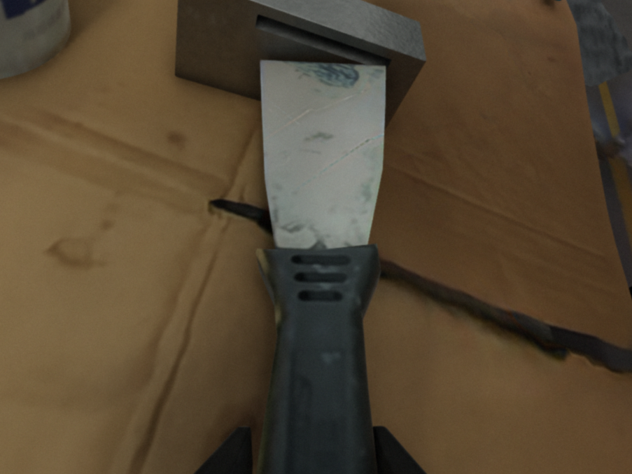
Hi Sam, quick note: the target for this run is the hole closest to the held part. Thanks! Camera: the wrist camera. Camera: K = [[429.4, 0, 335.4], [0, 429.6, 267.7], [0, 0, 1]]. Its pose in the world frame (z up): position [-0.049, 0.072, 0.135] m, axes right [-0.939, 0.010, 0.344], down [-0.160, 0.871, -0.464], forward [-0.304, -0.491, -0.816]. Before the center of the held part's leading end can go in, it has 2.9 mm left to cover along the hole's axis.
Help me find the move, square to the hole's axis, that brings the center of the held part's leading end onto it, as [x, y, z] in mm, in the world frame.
[1.1, 0.0, 6.4]
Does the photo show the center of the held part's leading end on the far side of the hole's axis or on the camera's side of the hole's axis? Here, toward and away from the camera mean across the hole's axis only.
far side
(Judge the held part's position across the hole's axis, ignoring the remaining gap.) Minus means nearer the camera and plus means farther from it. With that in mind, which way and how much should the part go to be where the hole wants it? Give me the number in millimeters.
-6.4 mm
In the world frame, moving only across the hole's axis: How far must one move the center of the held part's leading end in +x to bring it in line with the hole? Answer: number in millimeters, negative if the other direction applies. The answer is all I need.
+1.1
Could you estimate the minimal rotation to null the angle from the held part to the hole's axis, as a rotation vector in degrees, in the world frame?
[-3, 0, 2]
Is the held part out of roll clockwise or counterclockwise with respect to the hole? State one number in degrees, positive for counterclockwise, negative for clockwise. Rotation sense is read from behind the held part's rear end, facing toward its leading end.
+17
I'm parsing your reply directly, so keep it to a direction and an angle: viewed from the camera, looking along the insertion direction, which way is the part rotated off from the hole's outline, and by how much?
counterclockwise 17°
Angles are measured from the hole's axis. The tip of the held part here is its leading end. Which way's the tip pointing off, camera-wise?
Away from the camera.
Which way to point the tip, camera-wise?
Toward the camera.
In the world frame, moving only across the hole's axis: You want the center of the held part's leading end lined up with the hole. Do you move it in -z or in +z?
+z
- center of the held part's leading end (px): [323, 63]
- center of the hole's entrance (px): [325, 44]
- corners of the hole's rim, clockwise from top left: [257, 14], [391, 59], [385, 71], [254, 27]
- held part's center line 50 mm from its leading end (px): [321, 148]
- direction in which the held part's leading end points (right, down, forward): [-0.01, -0.84, 0.55]
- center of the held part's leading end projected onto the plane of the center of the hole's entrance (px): [323, 59]
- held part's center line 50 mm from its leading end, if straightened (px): [322, 156]
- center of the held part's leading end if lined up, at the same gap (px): [325, 48]
